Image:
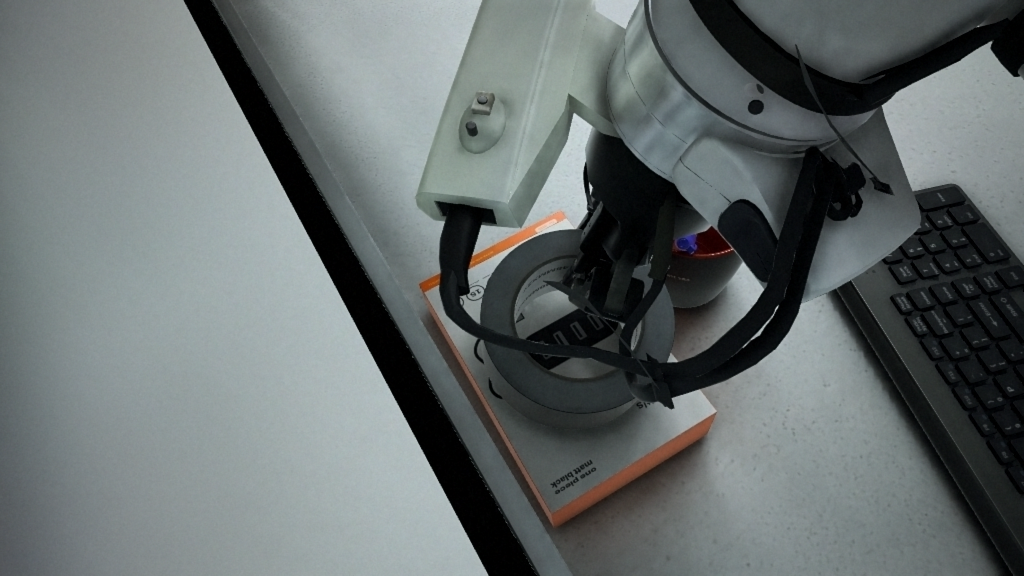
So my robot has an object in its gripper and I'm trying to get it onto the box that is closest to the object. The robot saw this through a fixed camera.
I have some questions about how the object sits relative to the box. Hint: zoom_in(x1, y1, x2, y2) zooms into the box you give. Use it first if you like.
zoom_in(300, 66, 810, 576)
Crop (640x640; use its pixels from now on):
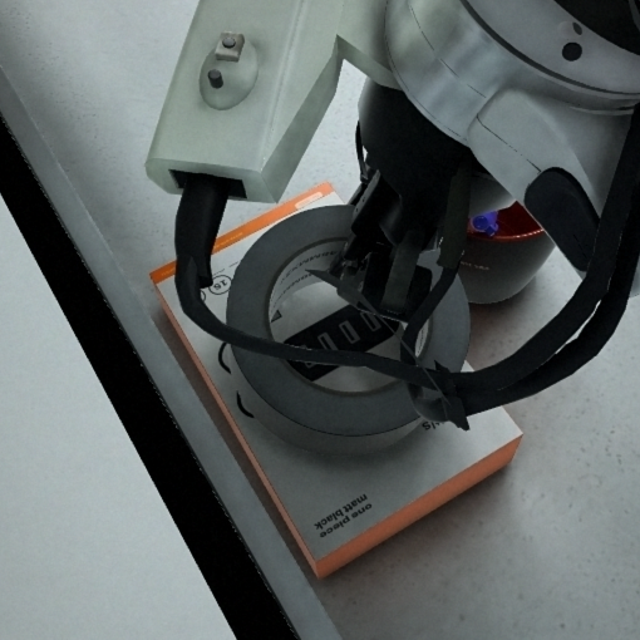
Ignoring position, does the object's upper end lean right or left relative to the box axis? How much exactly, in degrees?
Right, 7°
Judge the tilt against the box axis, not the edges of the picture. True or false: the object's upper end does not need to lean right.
true
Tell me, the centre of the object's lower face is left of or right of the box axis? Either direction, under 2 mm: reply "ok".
Right
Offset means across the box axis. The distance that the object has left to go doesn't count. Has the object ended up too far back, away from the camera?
No
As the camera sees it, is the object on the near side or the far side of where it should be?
the near side
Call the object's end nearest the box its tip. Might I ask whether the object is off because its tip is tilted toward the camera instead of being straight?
No
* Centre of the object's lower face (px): [336, 346]
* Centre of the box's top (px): [322, 347]
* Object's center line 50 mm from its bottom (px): [348, 313]
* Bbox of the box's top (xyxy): [147, 180, 525, 562]
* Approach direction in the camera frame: [0.09, 0.51, 0.86]
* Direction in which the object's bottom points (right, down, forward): [-0.03, 0.39, 0.92]
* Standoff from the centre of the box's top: 14.7 mm
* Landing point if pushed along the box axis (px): [337, 358]
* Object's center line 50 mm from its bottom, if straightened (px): [334, 301]
